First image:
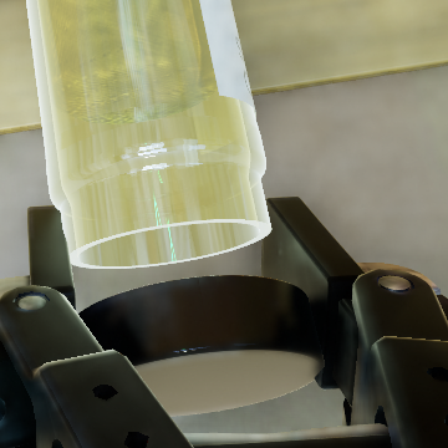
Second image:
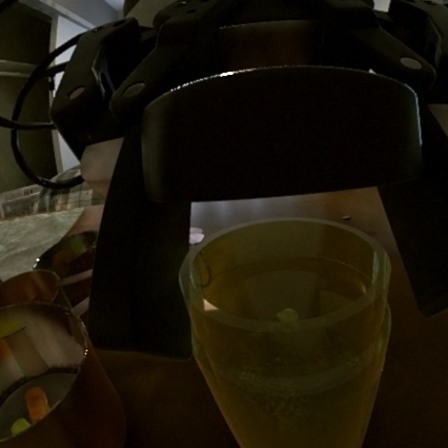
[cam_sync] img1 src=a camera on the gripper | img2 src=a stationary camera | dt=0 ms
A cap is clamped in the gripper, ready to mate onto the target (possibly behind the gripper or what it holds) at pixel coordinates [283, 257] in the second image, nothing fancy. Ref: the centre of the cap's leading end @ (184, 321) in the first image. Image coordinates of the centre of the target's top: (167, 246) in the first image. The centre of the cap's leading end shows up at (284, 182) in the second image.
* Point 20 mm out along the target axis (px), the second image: (278, 146)
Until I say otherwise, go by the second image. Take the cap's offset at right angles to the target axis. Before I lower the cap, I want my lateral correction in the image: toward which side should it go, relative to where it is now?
The left.
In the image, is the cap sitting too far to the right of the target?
Yes
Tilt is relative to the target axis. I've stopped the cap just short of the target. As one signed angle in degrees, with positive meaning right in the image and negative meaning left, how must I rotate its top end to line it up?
3°
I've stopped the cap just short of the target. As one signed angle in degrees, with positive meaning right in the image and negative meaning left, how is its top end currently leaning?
-3°
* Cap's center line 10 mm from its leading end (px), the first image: (194, 376)
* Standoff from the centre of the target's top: 14.0 mm
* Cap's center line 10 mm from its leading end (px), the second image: (279, 121)
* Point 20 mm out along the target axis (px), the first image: (186, 355)
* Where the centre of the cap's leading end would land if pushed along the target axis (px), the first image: (171, 246)
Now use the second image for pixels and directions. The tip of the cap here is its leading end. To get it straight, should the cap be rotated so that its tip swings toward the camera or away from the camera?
Away from the camera
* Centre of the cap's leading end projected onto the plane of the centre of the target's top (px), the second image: (287, 256)
